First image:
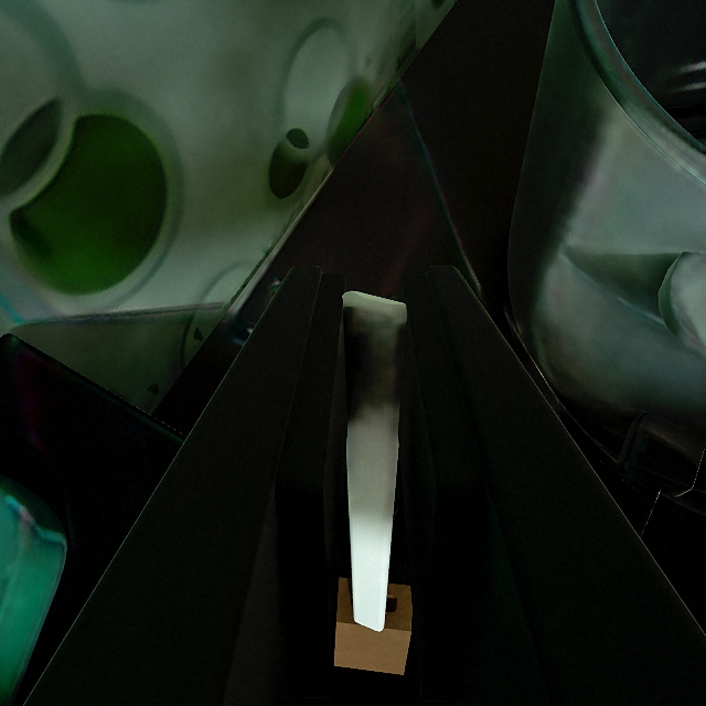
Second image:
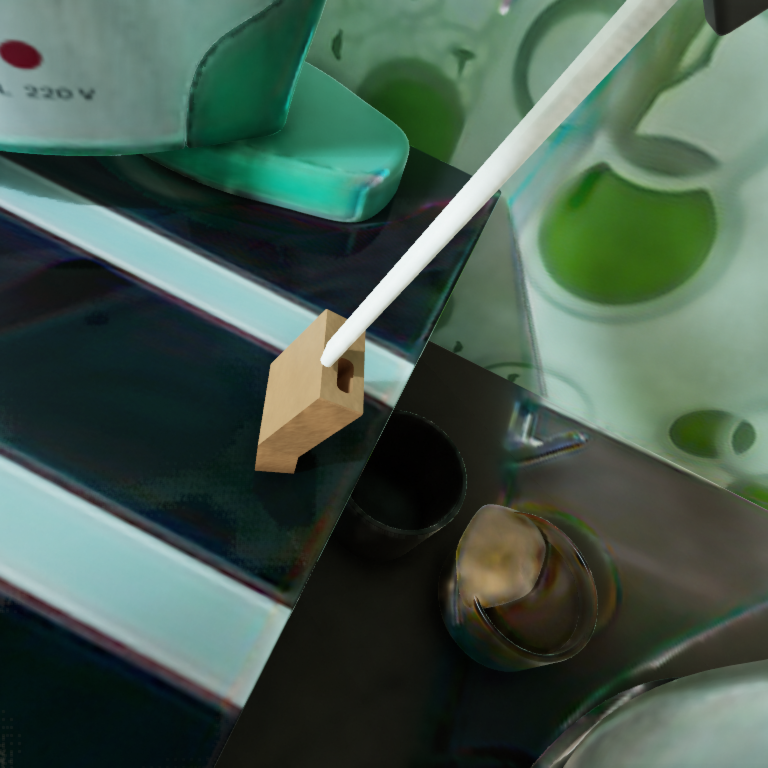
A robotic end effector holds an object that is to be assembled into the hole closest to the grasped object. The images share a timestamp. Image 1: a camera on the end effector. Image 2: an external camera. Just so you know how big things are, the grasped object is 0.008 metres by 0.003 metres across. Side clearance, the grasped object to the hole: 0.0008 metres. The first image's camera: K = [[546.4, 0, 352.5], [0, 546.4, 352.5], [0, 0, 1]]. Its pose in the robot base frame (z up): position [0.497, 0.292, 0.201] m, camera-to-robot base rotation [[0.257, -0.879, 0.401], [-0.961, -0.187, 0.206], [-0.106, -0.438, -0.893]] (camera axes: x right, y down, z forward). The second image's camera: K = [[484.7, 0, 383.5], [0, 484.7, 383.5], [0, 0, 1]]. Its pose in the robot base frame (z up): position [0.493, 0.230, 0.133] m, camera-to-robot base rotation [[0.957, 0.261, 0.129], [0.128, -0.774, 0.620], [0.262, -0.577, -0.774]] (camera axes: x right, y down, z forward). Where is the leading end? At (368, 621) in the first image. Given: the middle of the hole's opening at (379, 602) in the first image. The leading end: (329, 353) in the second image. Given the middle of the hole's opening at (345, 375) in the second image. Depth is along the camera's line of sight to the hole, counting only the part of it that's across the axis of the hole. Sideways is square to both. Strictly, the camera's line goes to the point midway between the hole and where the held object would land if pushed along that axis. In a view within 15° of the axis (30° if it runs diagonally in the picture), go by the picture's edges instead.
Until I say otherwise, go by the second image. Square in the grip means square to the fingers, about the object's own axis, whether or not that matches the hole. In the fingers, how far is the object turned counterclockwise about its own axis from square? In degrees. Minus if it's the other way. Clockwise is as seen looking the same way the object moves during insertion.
-21

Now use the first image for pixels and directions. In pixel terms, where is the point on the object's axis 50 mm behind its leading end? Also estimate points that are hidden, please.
(370, 534)

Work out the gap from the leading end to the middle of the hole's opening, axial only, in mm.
2 mm

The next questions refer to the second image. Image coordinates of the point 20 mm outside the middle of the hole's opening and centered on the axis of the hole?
(398, 334)

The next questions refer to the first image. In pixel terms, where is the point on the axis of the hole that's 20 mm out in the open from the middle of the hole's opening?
(382, 565)

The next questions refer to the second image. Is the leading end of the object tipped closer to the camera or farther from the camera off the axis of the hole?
farther

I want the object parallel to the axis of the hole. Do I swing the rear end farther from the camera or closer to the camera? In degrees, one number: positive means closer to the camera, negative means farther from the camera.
-3

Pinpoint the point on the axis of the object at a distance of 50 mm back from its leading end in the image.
(473, 195)

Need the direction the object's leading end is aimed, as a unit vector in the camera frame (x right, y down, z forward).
[-0.54, 0.46, 0.70]

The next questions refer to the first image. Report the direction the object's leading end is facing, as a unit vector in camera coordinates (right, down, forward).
[0.02, 0.68, 0.73]

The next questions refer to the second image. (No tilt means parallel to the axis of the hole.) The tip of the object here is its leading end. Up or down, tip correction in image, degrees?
Up 5°

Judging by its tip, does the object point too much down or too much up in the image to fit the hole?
down

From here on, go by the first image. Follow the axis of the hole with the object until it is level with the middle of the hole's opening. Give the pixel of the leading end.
(368, 624)

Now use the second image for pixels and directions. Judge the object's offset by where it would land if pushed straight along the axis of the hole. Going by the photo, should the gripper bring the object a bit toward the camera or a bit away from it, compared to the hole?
A bit away from the camera, 2 mm.

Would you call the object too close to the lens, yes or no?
Yes

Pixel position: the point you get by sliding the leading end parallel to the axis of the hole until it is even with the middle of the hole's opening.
(324, 358)

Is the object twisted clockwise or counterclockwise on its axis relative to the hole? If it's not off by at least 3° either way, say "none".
clockwise

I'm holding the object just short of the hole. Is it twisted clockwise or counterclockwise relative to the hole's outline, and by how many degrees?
Clockwise, 15 degrees.

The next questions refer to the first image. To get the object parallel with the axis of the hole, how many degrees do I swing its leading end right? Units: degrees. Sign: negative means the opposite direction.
-1

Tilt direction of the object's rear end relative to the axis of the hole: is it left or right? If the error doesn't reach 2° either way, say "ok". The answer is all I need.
ok
